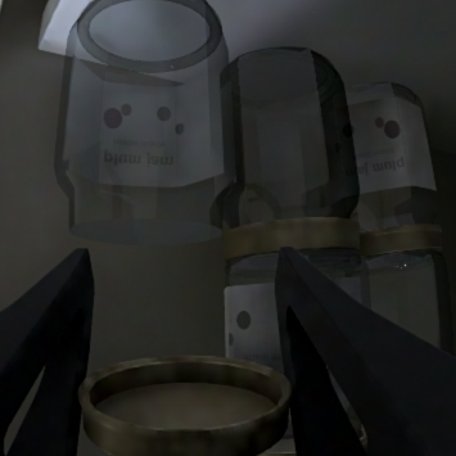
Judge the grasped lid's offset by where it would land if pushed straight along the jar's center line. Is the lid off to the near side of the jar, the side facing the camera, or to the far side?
near
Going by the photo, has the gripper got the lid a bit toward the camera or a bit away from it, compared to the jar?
A bit toward the camera, 15.5 mm.
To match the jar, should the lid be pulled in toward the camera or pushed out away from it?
Pushed out
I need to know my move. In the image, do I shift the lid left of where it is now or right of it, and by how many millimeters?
Left of it, 9.6 mm
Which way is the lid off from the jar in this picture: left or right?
right
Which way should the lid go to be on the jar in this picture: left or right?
left
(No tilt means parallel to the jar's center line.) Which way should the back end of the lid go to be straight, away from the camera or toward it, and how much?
Toward the camera, 13 degrees.
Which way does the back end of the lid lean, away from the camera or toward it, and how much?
Away from the camera, 13 degrees.
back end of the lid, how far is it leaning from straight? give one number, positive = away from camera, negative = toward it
+13°
